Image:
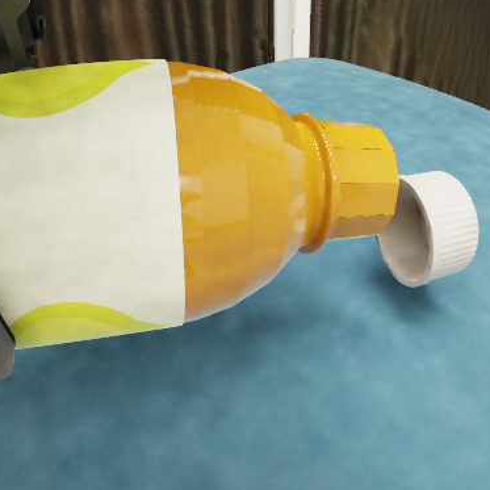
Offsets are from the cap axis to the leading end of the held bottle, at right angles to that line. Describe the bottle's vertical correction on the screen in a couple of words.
Move it down
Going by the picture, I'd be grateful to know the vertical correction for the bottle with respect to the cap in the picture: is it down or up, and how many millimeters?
Down, 19 mm
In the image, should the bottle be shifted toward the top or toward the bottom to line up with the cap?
Toward the bottom
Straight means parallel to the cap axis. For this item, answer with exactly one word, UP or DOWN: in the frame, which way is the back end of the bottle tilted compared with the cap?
UP
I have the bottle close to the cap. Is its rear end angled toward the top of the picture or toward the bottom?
Top
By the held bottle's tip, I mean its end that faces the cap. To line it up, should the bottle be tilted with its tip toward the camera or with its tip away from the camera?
Tilt it 8° with its tip toward the camera.
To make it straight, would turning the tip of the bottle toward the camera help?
Yes
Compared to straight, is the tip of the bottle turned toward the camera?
No
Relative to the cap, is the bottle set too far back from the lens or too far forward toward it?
Too far forward toward the lens, 16 mm.
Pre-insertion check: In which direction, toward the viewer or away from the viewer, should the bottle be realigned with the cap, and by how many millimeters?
Away from the viewer, 16 mm
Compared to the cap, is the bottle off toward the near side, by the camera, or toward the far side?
Toward the near side, 16 mm.
